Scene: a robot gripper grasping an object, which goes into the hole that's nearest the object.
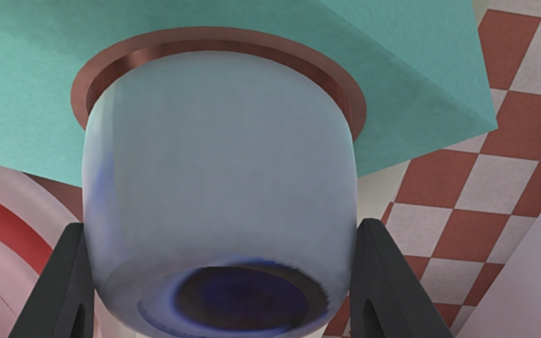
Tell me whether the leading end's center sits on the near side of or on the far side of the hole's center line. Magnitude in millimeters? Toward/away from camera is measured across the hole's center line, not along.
Near side, 0.7 mm
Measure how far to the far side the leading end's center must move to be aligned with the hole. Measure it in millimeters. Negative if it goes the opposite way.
0.7
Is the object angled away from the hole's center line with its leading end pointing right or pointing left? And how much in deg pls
Left, 1°
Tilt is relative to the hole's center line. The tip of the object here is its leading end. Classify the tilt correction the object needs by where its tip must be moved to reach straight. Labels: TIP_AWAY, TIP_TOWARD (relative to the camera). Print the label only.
TIP_TOWARD
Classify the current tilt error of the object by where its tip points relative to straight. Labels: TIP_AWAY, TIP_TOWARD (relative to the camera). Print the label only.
TIP_AWAY
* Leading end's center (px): [219, 163]
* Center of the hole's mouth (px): [219, 129]
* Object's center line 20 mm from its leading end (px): [221, 233]
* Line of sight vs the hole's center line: 62°
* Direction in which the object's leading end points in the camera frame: [-0.02, -0.79, 0.61]
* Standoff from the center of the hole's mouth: 9.4 mm
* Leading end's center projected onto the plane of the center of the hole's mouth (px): [220, 128]
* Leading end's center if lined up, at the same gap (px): [219, 164]
